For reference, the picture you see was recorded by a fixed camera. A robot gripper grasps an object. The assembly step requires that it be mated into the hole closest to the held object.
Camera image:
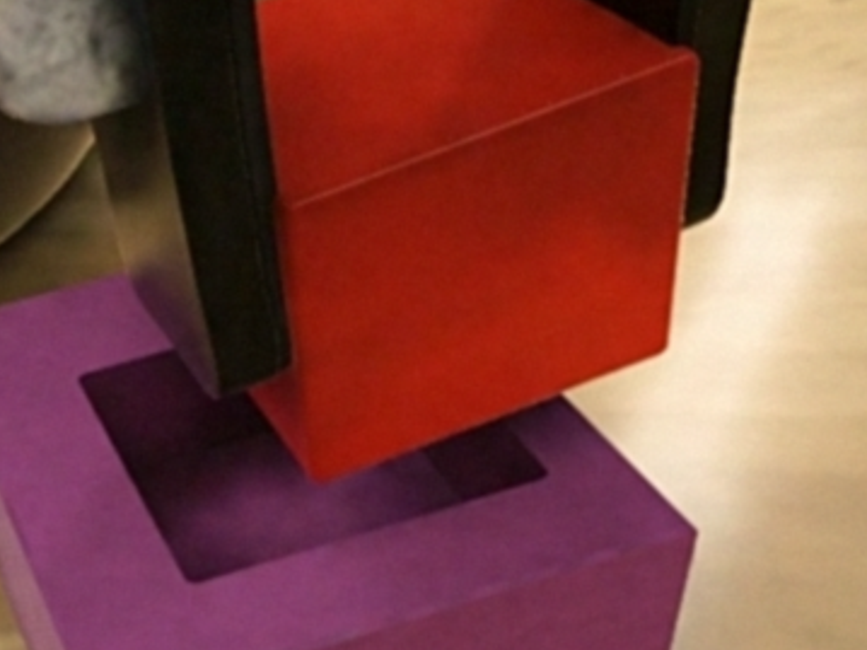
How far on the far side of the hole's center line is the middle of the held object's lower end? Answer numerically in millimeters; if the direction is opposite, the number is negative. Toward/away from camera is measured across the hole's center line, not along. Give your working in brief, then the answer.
Lower end at [405, 324], hole at [295, 421]
Gap along the axis ≈ 6.9 mm
Pushed straight in, it lands at [402, 386]
Its miss has a component of 33.5 px farther from the camera
Scale that way ≈ 6.38 px/mm
Offset = 33.5 / 6.38 = 5.3 mm
Answer: +5.3

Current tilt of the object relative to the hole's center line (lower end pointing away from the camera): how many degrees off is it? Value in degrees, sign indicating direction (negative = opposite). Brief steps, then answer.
Lower end at [405, 324]
20 mm back along its center line: [394, 124]
If it were straight, that would be at [413, 118]
The difference has a component of 4.3 px closer to the camera
At about 5.67 px/mm, that's 4.3 / 5.67 = 0.8 mm
Its top leans asin(0.8 / 20) = 2° that way, so its lower end points farther from the camera
Answer: +2

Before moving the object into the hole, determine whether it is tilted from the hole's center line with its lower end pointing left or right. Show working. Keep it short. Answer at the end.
Lower end at [405, 324]
20 mm back along its center line: [394, 124]
If it were straight, that would be at [413, 118]
The difference has a component of 19.1 px left
At about 12.54 px/mm, that's 19.1 / 12.54 = 1.5 mm
Its top leans asin(1.5 / 20) = 4° that way, so its lower end points right
Answer: Right

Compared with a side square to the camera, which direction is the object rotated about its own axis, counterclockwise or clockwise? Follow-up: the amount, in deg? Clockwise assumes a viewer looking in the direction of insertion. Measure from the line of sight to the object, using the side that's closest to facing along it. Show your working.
Across its lower end, its midline runs from [240, 386] to [567, 264]
Square to the camera, that would run from [227, 342] to [594, 306]
So it's rolled about 25° counterclockwise
Answer: 25° counterclockwise

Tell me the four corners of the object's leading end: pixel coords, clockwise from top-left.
[177, 299], [478, 188], [673, 355], [315, 491]

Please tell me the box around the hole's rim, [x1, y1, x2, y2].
[74, 288, 553, 586]
